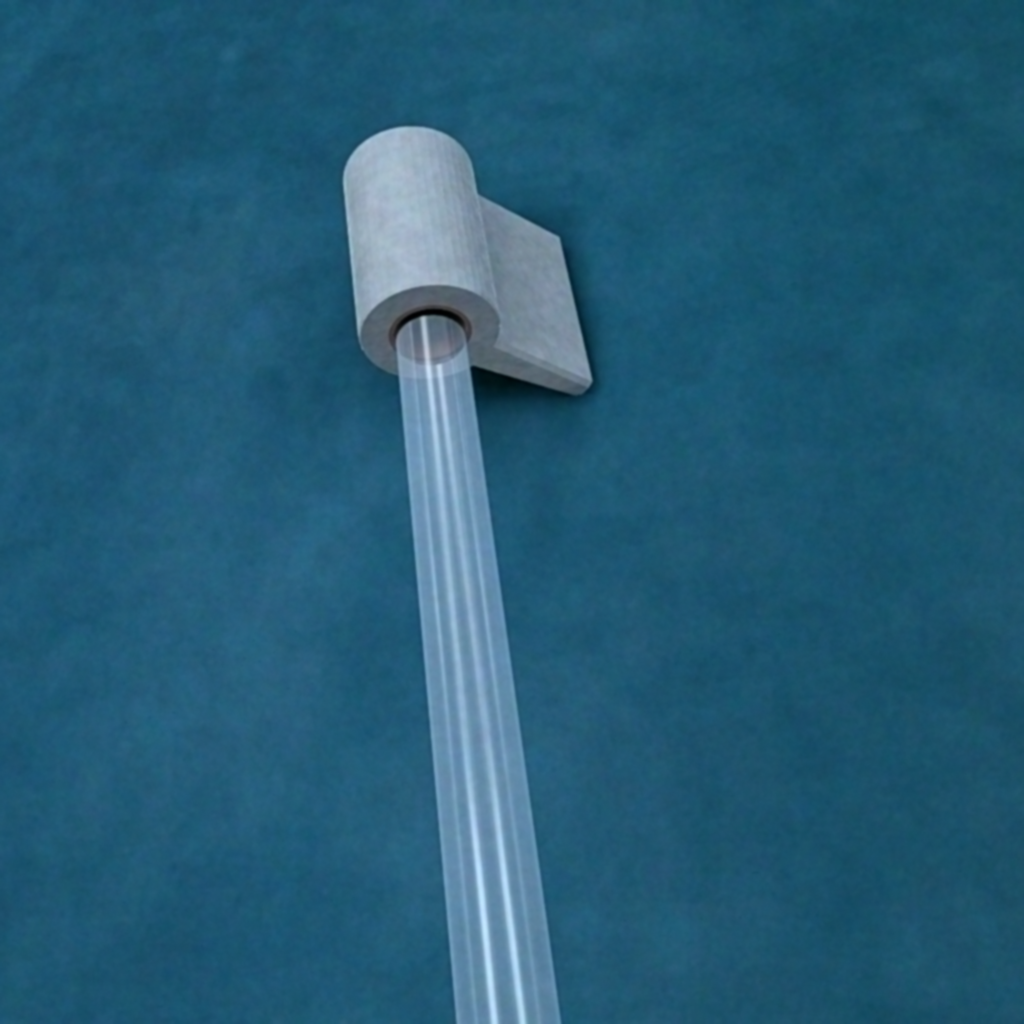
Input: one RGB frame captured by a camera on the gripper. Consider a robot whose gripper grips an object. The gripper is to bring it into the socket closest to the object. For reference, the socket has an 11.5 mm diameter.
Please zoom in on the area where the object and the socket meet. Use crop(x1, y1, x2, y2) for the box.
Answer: crop(310, 260, 640, 590)
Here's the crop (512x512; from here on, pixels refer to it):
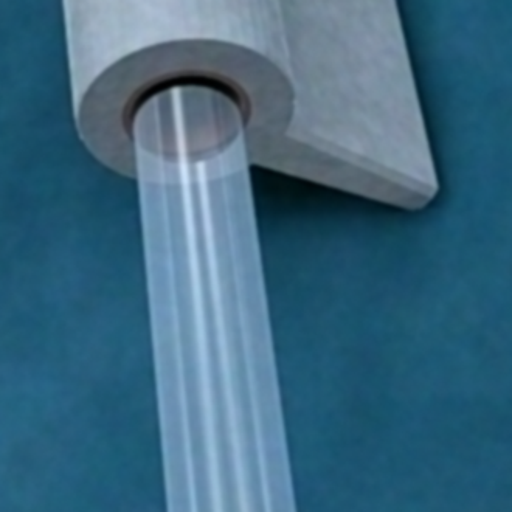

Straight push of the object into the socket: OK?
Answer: Not yet. Tilt the object's rear end 5 deg further from the camera, pivoting on its leading end. Shift the object 0.11 cm nearer to the camera. Then slide it straight in.

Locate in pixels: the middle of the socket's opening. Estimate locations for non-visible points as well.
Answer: (186, 114)

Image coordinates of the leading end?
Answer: (187, 125)

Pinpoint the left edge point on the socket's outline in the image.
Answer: (129, 122)

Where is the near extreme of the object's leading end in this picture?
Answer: (182, 86)

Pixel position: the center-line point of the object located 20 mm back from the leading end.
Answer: (204, 275)

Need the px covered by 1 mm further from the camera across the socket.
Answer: 6.6

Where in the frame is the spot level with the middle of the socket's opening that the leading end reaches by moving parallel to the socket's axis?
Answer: (187, 122)
